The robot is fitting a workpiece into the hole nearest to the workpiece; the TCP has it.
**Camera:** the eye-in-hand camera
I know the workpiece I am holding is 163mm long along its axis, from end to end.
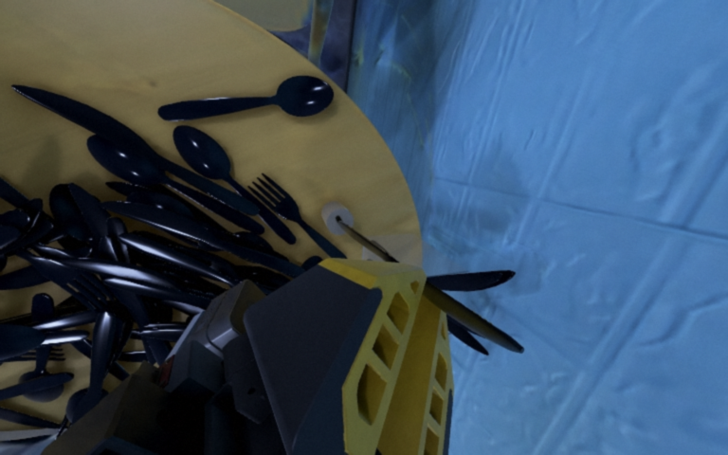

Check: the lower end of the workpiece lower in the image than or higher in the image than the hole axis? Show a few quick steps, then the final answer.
Leading end at x=340, y=224, hole at x=340, y=222
Gap along the axis ≈ 12.7 mm
Pushed straight in, it lands at x=337, y=220
Its miss has a component of 2.2 px toward the top of the picture
Scale that way ≈ 0.97 px/mm
Offset = 2.2 / 0.97 = 2.3 mm
=> higher
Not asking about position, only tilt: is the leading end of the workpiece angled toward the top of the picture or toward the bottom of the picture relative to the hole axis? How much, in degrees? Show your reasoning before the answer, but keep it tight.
Leading end at x=340, y=224
50 mm back along its center line: x=361, y=240
If it were straight, that would be at x=355, y=245
The difference has a component of 4.4 px toward the top of the picture
At about 1.26 px/mm, that's 4.4 / 1.26 = 3.5 mm
Its back end leans asin(3.5 / 50) = 4° that way, so its leading end points toward the bottom of the picture
=> 4° down
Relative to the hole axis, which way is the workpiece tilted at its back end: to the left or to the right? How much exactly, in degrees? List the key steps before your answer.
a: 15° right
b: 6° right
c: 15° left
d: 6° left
Leading end at x=340, y=224
50 mm back along its center line: x=361, y=240
If it were straight, that would be at x=355, y=245
The difference has a component of 6.7 px to the right
At about 1.33 px/mm, that's 6.7 / 1.33 = 5.0 mm
Its back end leans asin(5.0 / 50) = 6° that way, so its leading end points to the left
=> b
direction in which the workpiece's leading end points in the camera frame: [-0.41, -0.24, 0.88]
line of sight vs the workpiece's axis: 23°
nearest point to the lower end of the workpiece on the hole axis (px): x=343, y=226
